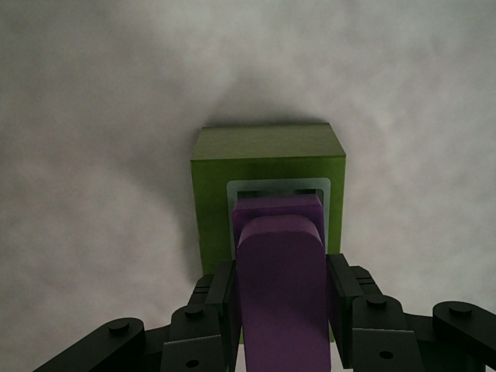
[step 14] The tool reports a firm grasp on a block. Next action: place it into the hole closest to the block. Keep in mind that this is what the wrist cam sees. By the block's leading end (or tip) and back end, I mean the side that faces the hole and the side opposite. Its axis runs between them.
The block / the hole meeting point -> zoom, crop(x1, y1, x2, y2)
crop(120, 82, 410, 372)
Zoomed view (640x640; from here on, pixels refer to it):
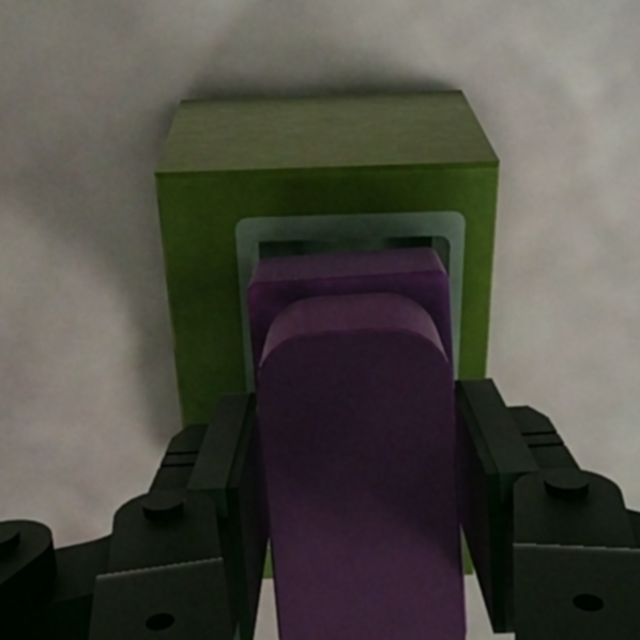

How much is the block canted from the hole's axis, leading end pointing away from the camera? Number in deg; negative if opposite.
15

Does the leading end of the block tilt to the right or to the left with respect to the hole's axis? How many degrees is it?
1° right

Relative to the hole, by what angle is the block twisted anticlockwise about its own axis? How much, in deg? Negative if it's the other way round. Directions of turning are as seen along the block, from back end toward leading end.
3

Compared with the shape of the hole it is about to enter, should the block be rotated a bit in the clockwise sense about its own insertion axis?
Yes

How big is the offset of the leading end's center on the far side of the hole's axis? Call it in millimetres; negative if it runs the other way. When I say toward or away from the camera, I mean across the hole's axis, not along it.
-2.1
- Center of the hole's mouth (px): [351, 396]
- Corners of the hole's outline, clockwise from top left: [250, 241], [450, 235], [438, 528], [268, 532]
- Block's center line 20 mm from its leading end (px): [360, 475]
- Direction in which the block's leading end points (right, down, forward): [0.06, -0.19, 0.98]
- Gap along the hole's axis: 11.5 mm
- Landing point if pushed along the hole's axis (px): [354, 386]
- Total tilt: 15°
